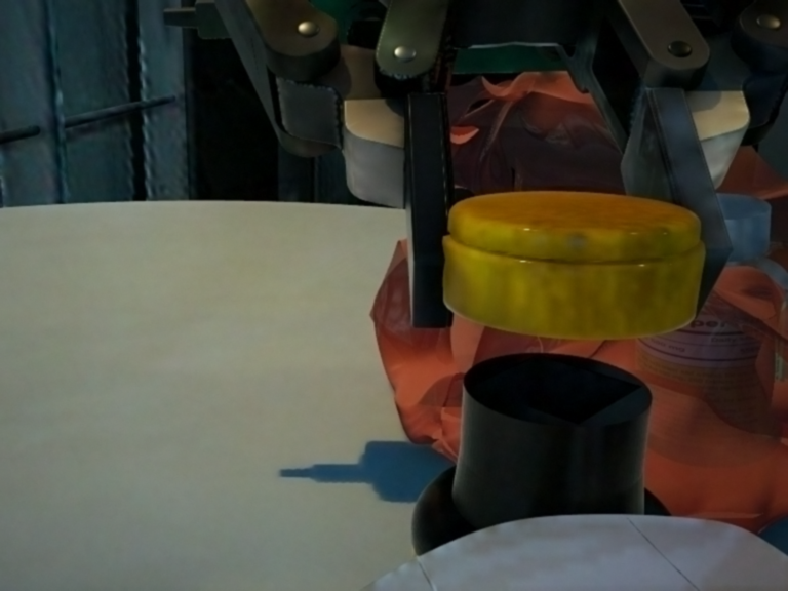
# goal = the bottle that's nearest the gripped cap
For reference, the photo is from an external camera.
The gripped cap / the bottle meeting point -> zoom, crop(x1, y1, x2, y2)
crop(320, 150, 740, 570)
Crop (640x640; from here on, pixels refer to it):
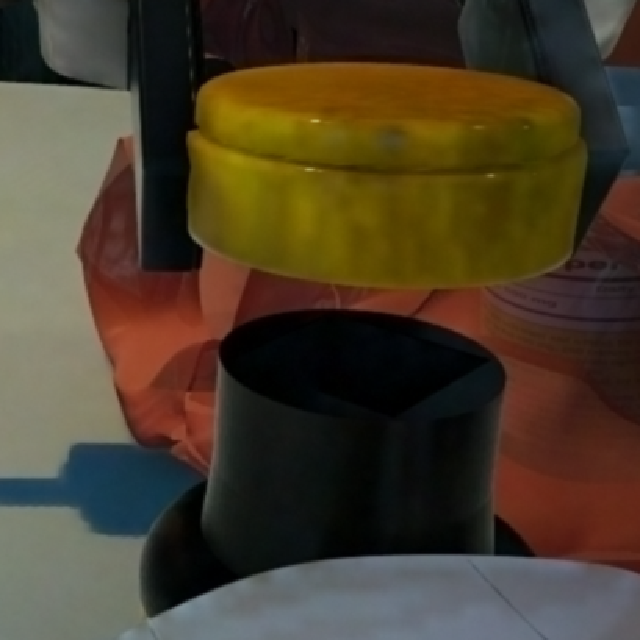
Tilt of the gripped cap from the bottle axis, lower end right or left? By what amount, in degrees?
right, 1 degree
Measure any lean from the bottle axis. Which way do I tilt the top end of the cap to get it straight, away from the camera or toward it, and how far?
Toward the camera, 2 degrees
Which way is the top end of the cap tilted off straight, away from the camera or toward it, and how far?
Away from the camera, 2 degrees
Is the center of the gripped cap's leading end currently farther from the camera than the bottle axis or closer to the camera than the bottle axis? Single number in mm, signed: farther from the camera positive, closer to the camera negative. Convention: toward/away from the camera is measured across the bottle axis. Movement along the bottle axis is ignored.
-2
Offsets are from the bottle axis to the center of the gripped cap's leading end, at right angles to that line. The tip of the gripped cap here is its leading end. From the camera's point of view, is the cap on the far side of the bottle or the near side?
The near side
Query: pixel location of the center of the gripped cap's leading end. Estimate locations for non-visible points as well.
[375, 230]
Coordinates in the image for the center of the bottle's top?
[360, 358]
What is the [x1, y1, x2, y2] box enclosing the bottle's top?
[217, 307, 507, 421]
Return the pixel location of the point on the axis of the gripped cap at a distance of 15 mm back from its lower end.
[384, 91]
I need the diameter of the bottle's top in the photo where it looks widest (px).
290 px
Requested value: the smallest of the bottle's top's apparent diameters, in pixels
112 px
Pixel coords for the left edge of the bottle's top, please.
[218, 345]
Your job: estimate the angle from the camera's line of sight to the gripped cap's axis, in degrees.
75 degrees
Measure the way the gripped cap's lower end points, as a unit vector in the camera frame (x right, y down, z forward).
[-0.01, 0.96, 0.26]
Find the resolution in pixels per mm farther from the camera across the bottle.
3.5
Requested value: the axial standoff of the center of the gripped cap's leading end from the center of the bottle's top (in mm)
16 mm
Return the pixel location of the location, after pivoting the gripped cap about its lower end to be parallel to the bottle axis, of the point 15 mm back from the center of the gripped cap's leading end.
[386, 92]
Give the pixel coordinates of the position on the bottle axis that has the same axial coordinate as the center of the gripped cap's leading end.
[370, 224]
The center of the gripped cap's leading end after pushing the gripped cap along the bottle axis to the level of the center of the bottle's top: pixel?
[364, 366]
